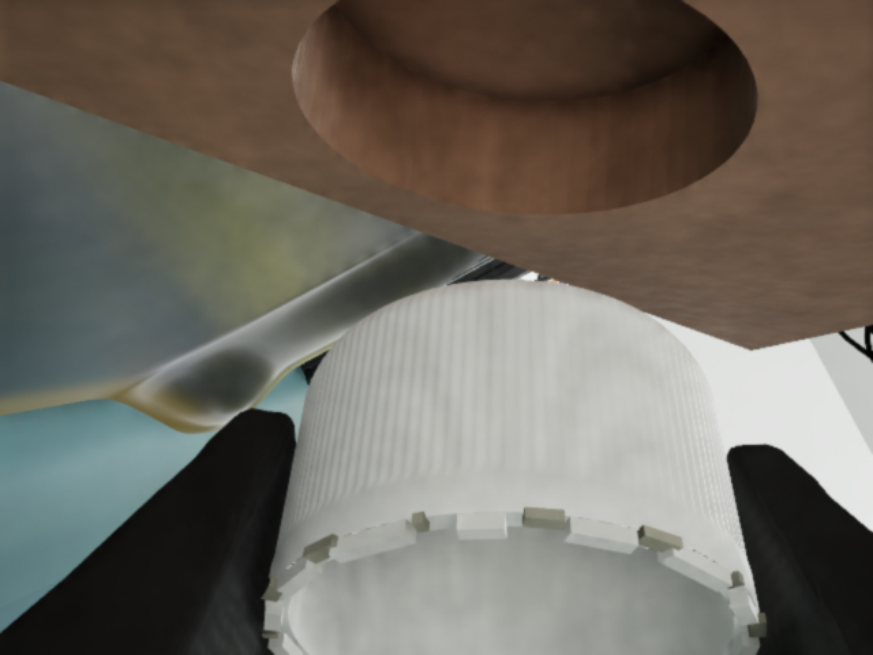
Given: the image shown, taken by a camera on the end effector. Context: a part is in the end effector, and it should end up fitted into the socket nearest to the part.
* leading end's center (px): x=506, y=410
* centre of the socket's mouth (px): x=518, y=116
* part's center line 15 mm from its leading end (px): x=506, y=599
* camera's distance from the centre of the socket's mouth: 6.4 cm
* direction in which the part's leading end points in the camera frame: [0.05, -0.75, 0.67]
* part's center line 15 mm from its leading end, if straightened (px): x=486, y=618
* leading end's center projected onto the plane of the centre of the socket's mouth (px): x=526, y=193

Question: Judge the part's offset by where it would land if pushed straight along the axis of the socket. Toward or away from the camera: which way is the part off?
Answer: Away from the camera

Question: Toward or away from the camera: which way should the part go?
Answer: Toward the camera

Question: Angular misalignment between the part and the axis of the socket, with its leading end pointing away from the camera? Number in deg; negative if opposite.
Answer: 24

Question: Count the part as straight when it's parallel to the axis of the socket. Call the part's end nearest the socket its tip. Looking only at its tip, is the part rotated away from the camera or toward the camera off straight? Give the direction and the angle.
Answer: Away from the camera, 24°

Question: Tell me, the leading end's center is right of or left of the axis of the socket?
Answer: right
